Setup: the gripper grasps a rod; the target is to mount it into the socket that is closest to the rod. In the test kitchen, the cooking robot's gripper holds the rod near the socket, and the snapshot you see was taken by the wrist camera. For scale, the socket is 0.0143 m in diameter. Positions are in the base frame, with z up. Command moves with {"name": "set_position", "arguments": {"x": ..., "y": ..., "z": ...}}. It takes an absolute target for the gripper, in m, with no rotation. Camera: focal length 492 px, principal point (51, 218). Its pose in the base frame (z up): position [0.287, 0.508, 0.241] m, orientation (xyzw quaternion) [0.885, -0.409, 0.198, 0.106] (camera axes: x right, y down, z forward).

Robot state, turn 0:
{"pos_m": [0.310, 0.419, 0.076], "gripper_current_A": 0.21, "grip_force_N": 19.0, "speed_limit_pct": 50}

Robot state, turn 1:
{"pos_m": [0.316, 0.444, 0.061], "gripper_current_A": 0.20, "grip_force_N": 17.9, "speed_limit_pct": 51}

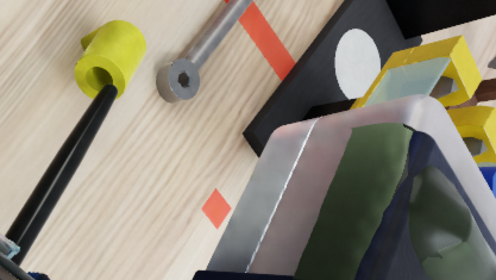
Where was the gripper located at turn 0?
[0.310, 0.419, 0.076]
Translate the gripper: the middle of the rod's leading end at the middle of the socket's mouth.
{"name": "set_position", "arguments": {"x": 0.319, "y": 0.449, "z": 0.053}}
